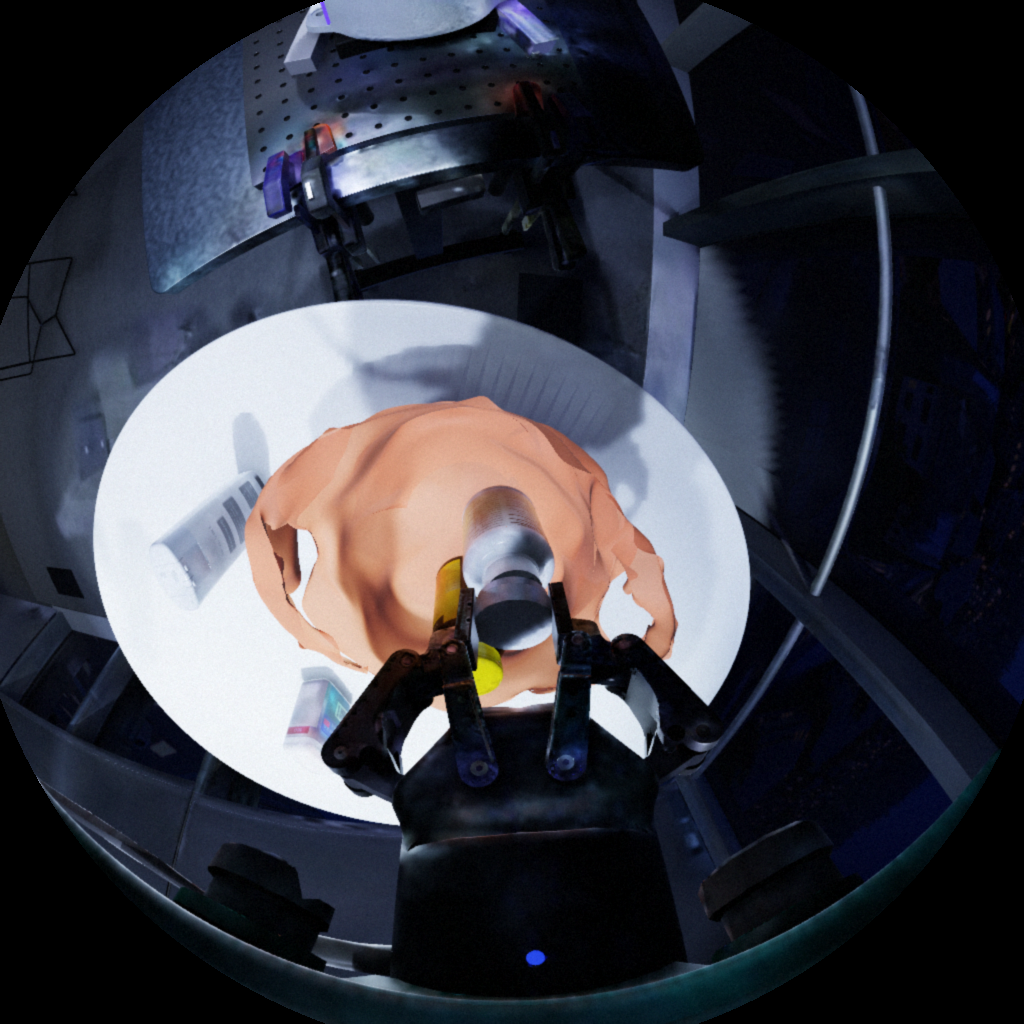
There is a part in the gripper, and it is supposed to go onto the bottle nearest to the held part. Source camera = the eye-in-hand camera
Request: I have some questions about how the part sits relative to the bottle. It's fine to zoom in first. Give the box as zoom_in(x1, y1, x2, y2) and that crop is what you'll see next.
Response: zoom_in(450, 530, 570, 650)
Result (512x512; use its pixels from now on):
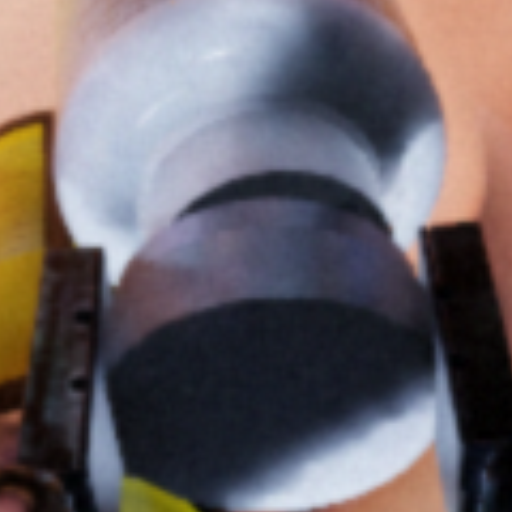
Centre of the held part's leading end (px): (267, 307)
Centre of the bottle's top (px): (274, 272)
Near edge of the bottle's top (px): (255, 172)
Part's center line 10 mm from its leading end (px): (271, 371)
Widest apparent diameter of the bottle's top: 251 px
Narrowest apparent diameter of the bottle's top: 193 px
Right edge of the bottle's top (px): (397, 247)
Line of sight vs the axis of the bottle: 39°
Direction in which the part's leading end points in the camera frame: [-0.04, -0.56, 0.83]
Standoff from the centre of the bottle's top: 14 mm
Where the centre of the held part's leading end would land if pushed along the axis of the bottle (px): (253, 238)
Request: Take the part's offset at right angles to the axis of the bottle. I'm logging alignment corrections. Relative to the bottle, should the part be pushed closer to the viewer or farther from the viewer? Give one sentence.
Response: It should be pushed farther from the viewer.
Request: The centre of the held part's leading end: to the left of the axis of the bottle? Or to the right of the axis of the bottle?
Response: Left
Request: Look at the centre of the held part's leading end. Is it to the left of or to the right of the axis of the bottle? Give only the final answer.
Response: Left
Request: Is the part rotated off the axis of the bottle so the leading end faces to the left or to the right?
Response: Right
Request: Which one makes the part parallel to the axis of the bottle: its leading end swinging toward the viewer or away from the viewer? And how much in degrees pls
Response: 7° away
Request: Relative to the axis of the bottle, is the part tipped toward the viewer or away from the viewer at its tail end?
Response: Away
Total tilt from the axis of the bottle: 9°
